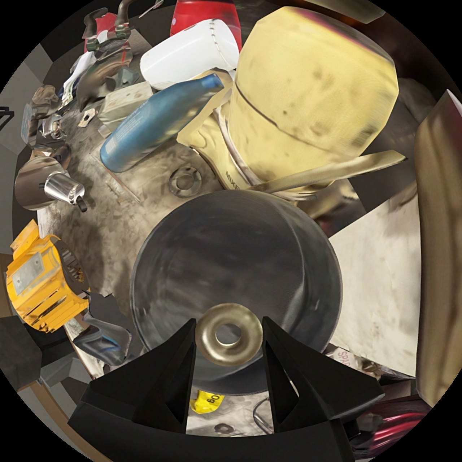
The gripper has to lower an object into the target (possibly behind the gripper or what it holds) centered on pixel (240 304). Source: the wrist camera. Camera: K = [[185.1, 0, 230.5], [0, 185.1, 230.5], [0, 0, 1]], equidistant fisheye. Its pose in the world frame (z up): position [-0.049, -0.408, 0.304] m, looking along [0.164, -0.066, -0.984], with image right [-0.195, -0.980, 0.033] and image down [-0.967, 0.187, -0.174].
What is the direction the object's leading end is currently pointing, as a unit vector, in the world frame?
[-0.15, 0.02, -0.99]
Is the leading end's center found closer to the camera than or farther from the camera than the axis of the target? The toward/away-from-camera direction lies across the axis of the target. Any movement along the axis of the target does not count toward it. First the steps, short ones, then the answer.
Leading end at [228, 332], target at [240, 304]
Gap along the axis ≈ 6.2 mm
Pushed straight in, it lands at [228, 329]
Its miss has a component of 22.6 px farther from the camera
Scale that way ≈ 1.41 px/mm
Offset = 22.6 / 1.41 = 16.0 mm
Answer: Farther
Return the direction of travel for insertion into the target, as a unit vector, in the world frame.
[0.00, 0.00, -1.00]
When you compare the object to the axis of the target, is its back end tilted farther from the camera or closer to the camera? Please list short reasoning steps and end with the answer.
Leading end at [228, 332]
10 mm back along its center line: [228, 336]
If it were straight, that would be at [229, 338]
The difference has a component of 2.2 px closer to the camera
At about 1.51 px/mm, that's 2.2 / 1.51 = 1.5 mm
Its back end leans asin(1.5 / 10) = 9° that way, so its leading end points farther from the camera
Answer: Closer
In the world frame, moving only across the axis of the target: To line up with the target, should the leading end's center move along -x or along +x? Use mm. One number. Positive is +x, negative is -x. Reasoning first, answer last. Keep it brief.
Move right ≈ 10.9 mm, along [-0.02, -1.00, 0.00]
Move farther from the camera ≈ -16.1 mm, along [-1.00, 0.02, 0.00]
x: 10.9 × -0.02 + -16.1 × -1.0 = 15.9 mm
Answer: +15.9
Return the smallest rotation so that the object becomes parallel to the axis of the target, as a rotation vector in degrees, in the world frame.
[-1, -9, 0]
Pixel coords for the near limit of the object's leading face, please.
[223, 303]
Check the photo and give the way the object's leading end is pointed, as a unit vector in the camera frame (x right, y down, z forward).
[-0.02, 0.32, 0.95]
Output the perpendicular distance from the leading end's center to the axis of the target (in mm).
19.5
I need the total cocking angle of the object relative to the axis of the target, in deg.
9
